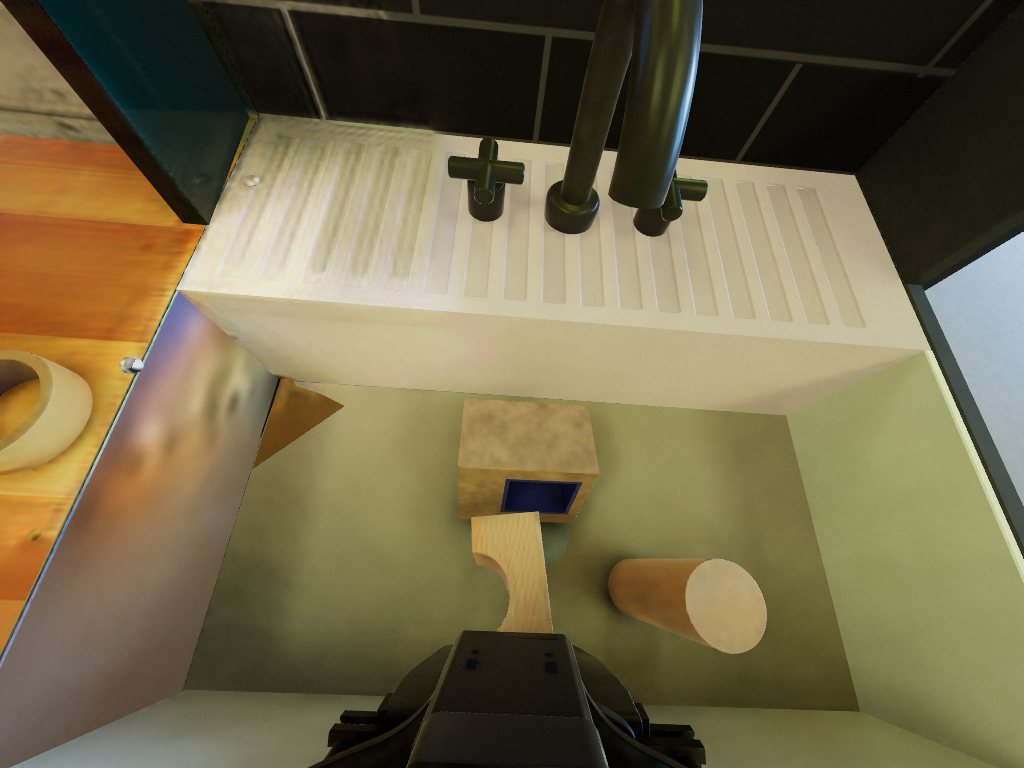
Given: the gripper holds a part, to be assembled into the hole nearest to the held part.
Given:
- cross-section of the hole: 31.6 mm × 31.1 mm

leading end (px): (505, 523)
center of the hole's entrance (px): (538, 498)
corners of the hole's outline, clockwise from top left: (509, 481), (577, 484), (564, 512), (504, 510)
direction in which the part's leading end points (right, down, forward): [-0.09, -0.82, 0.56]
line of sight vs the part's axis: 75°
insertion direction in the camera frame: [0.00, -0.74, 0.67]
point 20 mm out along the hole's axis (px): (541, 538)
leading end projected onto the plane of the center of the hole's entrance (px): (505, 493)
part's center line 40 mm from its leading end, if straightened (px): (504, 623)

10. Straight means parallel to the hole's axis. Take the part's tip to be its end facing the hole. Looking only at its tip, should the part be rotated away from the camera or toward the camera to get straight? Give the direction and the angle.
Away from the camera, 8°

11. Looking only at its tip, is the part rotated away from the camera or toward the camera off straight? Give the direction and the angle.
Toward the camera, 8°

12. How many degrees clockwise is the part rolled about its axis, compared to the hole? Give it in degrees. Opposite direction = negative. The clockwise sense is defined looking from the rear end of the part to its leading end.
-6

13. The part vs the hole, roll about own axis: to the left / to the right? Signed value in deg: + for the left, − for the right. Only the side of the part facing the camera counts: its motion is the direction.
+6

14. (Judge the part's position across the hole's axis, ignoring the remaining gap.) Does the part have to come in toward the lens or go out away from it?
out

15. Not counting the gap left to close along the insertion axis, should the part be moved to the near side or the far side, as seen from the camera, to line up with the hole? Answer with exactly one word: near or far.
far

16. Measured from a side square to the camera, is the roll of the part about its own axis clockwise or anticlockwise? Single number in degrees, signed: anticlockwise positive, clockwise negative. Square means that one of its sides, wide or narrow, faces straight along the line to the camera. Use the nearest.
-1

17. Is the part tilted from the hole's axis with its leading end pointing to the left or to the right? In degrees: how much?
left, 5°

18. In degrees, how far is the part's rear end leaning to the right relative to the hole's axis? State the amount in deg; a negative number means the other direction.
+5

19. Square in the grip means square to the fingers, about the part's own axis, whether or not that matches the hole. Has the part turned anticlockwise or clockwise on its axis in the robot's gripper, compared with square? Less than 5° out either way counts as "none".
none

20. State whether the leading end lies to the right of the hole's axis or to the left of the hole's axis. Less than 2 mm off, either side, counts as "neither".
left
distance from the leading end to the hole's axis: 17.0 mm
